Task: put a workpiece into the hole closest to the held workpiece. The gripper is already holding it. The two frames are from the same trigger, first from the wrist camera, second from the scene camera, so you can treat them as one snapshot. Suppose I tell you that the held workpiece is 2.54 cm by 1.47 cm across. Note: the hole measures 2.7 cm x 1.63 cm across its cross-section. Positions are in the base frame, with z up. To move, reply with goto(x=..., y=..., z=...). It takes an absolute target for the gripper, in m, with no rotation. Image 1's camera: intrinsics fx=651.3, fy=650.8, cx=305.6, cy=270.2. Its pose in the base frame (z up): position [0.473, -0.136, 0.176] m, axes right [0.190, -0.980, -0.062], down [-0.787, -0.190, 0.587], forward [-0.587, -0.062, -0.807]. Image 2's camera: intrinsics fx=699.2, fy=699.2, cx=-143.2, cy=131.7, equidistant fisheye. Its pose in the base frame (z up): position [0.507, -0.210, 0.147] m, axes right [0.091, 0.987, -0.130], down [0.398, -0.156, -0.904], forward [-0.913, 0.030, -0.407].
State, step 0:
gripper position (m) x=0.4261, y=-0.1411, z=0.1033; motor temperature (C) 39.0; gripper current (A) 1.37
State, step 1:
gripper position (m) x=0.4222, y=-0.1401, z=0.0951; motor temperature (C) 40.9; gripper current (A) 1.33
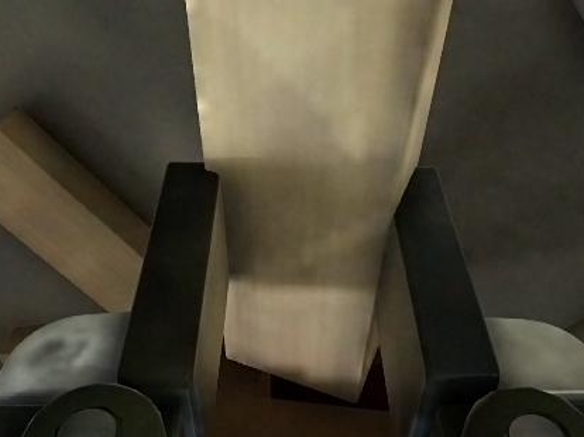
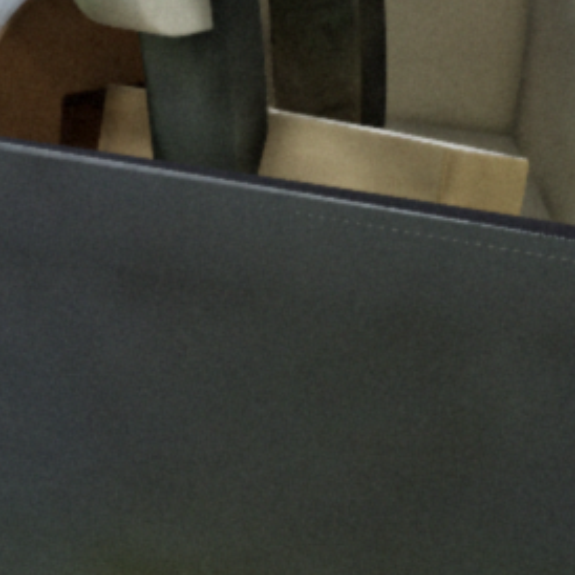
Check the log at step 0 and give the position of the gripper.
x=0.4261, y=-0.1411, z=0.1033
